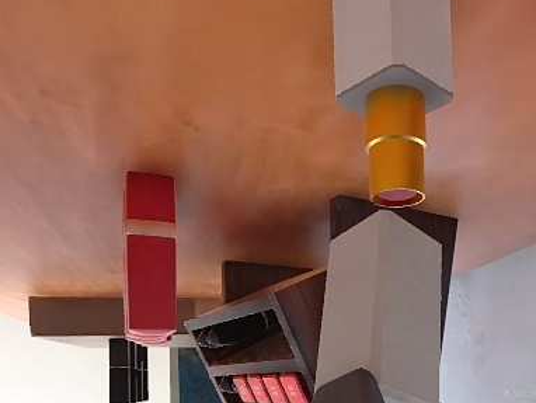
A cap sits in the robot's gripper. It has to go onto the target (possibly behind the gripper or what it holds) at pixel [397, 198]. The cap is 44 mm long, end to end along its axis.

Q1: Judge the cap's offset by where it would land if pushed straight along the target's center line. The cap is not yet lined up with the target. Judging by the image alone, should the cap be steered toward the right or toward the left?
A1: Toward the right

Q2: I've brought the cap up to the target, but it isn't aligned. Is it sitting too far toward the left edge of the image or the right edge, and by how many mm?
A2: The left edge, 3.2 mm

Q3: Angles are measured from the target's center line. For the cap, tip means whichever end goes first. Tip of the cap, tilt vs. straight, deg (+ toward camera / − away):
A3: -21°

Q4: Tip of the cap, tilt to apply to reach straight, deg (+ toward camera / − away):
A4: 21°

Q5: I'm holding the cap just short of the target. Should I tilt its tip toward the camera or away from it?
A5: Toward the camera.

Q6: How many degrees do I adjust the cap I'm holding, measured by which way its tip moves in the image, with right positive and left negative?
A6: -4°

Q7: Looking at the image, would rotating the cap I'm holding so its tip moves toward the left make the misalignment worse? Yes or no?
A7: No

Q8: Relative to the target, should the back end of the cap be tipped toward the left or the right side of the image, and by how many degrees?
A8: Toward the right side, 4 degrees

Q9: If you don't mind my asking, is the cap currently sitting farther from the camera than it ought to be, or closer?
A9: farther

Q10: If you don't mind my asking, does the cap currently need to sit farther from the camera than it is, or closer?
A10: closer

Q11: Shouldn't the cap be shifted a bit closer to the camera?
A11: Yes
